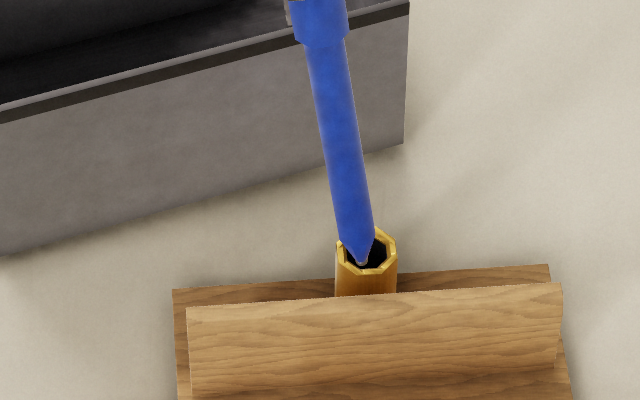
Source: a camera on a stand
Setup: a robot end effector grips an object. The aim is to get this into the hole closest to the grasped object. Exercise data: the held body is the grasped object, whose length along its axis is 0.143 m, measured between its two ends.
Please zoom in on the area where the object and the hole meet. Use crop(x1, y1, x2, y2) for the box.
crop(260, 180, 440, 360)
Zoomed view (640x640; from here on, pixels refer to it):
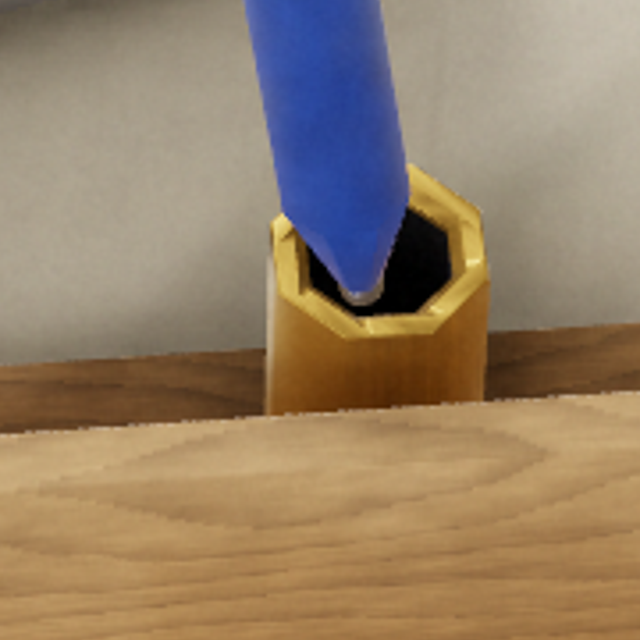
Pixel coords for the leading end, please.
[363, 296]
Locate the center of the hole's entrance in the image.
[379, 250]
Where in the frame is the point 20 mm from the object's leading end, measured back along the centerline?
[337, 143]
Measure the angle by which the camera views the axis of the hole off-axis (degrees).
36
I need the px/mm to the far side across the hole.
10.2
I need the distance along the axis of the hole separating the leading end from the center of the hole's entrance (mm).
3.0
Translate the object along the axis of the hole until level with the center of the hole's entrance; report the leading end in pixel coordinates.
[363, 318]
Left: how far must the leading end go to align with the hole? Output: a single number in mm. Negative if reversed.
-1.2
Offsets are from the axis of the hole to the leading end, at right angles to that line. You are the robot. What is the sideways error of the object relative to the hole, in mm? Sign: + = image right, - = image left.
-1.2 mm
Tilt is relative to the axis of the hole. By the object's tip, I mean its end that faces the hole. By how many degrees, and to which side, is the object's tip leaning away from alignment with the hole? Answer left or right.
7 degrees, right
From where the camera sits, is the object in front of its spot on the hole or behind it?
in front
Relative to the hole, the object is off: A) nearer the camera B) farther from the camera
A
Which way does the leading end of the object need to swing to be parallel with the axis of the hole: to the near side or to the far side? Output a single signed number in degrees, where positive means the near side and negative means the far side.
0
